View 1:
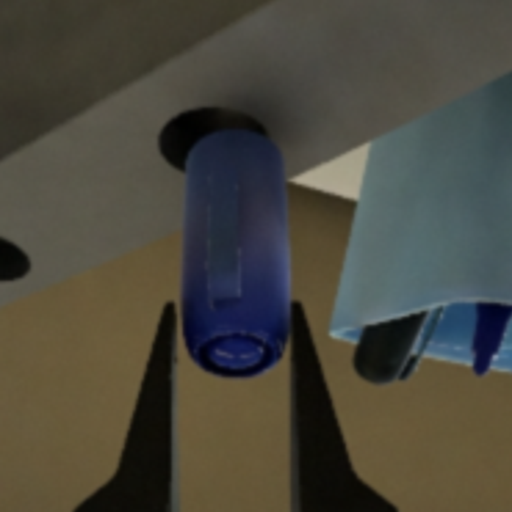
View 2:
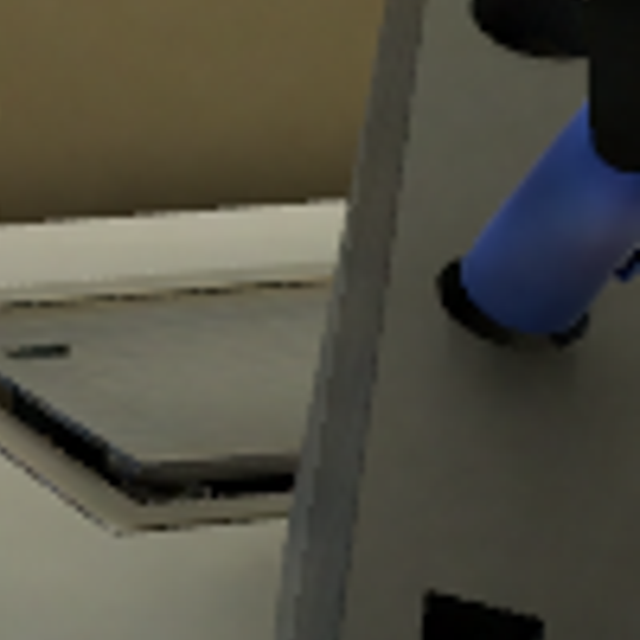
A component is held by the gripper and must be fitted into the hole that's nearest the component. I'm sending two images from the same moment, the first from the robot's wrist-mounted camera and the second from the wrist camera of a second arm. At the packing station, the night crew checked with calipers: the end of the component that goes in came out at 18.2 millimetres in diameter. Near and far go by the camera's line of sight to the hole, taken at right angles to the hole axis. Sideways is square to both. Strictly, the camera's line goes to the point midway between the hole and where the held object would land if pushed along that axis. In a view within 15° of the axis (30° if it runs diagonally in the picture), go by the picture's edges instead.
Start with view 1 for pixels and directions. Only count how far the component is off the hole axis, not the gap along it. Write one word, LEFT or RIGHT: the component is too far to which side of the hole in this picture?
RIGHT
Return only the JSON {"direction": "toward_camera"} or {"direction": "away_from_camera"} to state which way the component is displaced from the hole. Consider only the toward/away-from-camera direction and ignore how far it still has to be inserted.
{"direction": "toward_camera"}
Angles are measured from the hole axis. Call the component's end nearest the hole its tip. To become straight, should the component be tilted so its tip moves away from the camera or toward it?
It should be tilted so its tip moves toward the camera.
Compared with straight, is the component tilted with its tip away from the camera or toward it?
It's tilted with its tip away from the camera.
